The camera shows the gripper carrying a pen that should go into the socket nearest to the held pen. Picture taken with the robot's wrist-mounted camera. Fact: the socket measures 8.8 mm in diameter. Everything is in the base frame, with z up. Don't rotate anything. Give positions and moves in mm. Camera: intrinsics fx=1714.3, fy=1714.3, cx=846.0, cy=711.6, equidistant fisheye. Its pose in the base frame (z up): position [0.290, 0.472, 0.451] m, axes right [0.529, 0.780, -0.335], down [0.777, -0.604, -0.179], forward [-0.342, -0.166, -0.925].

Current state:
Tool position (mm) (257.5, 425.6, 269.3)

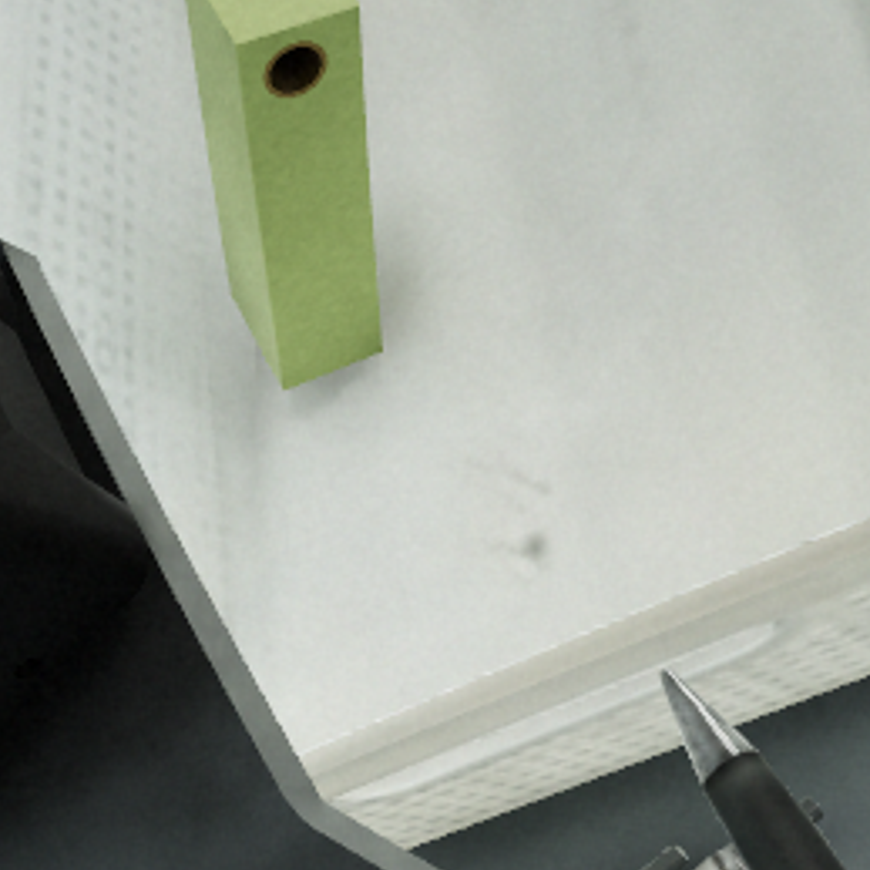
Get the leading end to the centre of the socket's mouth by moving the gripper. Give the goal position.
(133.3, 425.5, 266.8)
